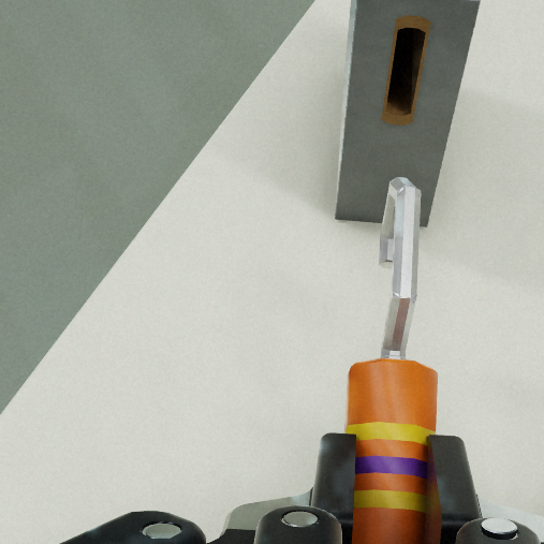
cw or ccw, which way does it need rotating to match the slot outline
ccw
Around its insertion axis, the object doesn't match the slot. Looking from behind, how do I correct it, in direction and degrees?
Counter-clockwise by 3.2°
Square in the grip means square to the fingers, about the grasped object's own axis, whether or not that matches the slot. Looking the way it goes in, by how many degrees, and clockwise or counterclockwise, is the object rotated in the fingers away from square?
It's rotated 5.7° clockwise away from square.
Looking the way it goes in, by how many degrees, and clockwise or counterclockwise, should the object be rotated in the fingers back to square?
It should be rotated 5.7° counterclockwise back to square.
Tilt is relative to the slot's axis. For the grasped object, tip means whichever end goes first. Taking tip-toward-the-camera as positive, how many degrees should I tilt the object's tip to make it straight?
-12.3 degrees
